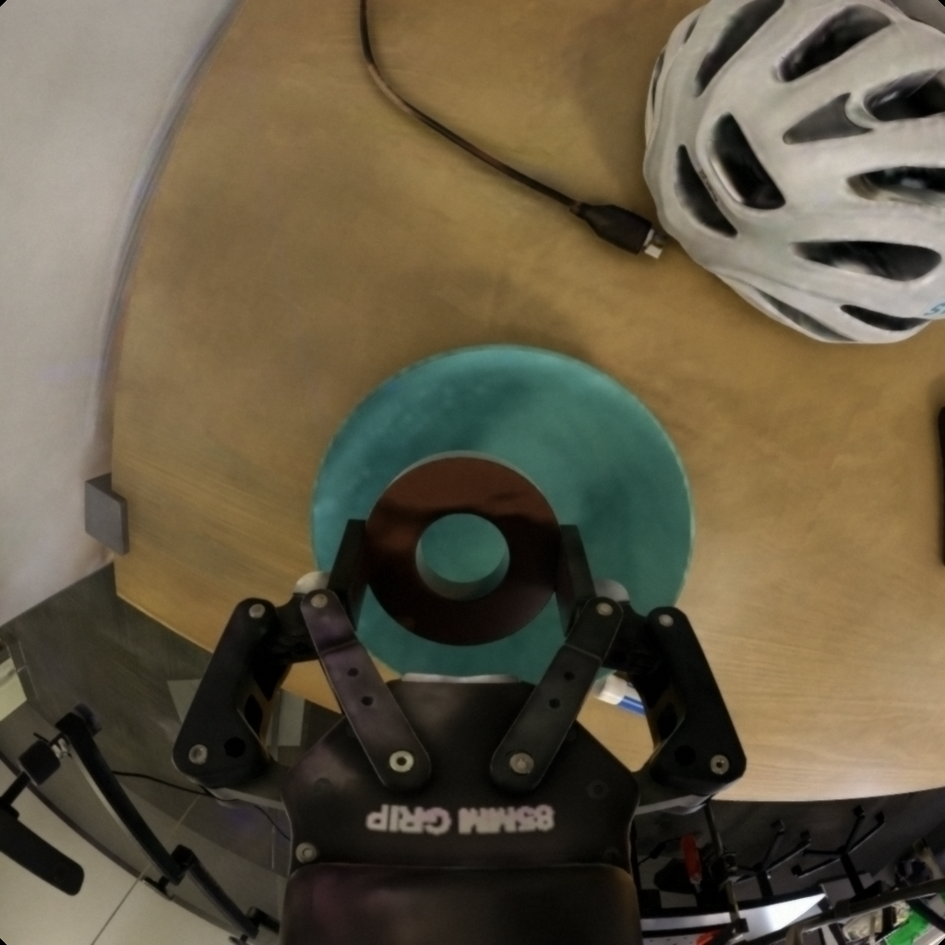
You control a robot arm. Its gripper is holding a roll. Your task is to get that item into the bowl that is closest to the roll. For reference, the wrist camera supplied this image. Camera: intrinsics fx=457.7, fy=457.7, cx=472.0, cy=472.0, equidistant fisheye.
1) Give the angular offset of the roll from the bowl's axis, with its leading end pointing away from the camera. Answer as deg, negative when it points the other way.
5
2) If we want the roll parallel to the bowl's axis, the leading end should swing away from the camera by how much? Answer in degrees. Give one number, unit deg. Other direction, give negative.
-5
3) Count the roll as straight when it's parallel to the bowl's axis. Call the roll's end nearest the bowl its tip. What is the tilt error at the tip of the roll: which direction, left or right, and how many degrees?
Left, 6°
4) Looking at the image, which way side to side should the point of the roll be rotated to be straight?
Right
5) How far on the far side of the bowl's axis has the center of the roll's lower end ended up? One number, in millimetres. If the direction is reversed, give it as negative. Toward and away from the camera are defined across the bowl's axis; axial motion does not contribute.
-4
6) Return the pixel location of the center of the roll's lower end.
(463, 542)
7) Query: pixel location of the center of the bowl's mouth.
(496, 552)
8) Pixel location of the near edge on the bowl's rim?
(551, 355)
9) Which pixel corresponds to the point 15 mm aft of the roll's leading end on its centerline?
(462, 555)
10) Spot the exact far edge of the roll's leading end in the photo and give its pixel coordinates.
(442, 621)
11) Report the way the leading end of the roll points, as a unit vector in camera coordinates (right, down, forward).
[-0.01, -0.18, 0.98]
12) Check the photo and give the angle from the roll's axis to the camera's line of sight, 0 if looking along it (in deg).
19 degrees
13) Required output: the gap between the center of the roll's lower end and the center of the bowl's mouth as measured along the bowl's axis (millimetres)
8 mm
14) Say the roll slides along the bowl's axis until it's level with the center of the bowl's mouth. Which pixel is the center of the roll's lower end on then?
(465, 535)
